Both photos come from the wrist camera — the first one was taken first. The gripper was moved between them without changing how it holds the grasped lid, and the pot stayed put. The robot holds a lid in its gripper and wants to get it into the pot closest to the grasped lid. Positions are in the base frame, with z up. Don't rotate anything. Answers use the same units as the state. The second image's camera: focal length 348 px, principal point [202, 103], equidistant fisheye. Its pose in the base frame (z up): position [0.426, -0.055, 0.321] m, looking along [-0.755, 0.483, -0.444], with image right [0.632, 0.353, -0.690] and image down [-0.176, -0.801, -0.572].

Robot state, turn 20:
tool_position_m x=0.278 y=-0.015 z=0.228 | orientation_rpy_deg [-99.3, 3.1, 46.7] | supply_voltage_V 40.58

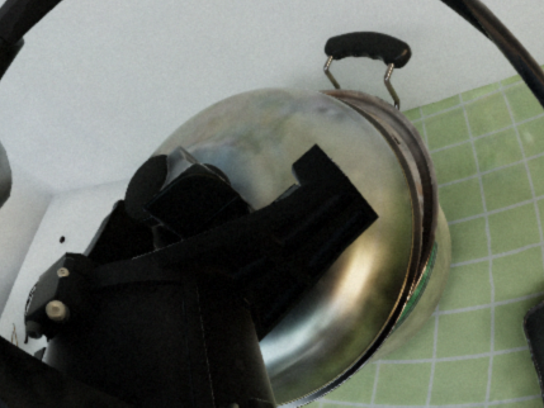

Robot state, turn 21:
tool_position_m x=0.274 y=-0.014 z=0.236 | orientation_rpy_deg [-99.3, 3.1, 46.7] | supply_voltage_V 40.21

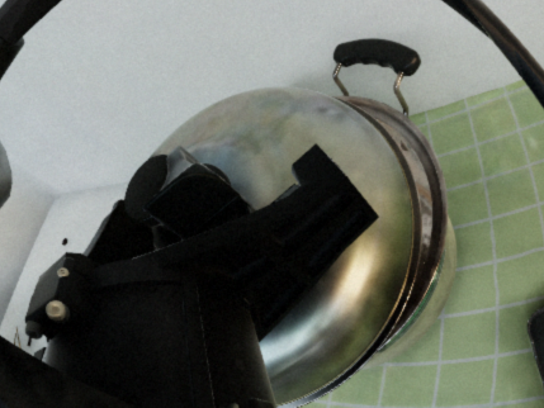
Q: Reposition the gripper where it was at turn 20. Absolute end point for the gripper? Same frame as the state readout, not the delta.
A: x=0.278 y=-0.015 z=0.228

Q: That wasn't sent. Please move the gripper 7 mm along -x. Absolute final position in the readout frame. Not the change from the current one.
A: x=0.267 y=-0.014 z=0.236
